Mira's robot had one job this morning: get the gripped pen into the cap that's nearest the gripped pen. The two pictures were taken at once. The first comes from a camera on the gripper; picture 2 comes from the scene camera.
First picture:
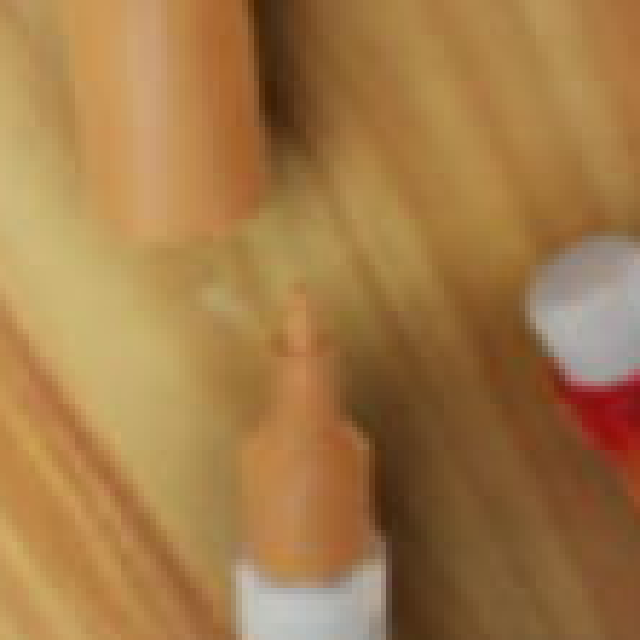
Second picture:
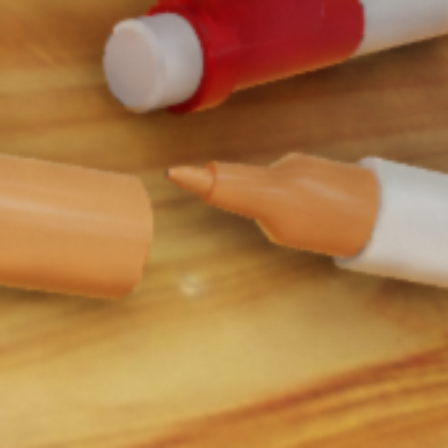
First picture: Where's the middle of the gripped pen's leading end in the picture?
(299, 284)

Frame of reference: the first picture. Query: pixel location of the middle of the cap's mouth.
(184, 212)

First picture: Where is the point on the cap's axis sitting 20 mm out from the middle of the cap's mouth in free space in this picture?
(219, 437)

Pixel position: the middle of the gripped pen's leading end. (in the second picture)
(166, 173)

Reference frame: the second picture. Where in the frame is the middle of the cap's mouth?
(127, 239)

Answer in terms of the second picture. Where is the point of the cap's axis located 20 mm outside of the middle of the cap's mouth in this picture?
(287, 262)

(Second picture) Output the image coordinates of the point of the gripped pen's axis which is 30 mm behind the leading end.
(395, 221)

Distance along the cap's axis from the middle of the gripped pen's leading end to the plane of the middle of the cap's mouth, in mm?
5.5 mm

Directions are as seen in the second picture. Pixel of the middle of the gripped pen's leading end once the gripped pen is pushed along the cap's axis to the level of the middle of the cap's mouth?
(121, 165)

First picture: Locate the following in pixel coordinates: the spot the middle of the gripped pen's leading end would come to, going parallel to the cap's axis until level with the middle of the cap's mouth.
(292, 217)

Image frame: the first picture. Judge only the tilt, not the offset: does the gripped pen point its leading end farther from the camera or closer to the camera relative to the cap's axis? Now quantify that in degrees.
0°

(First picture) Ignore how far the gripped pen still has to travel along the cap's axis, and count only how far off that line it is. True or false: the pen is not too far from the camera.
True

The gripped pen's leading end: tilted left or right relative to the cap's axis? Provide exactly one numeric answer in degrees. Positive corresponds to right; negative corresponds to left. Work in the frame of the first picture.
+4

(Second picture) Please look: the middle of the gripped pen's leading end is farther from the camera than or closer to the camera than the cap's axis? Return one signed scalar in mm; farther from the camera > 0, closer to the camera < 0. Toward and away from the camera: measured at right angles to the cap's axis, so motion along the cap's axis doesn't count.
+4.4

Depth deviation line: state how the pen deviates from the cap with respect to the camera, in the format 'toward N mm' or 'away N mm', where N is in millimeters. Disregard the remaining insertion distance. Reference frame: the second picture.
away 4.4 mm
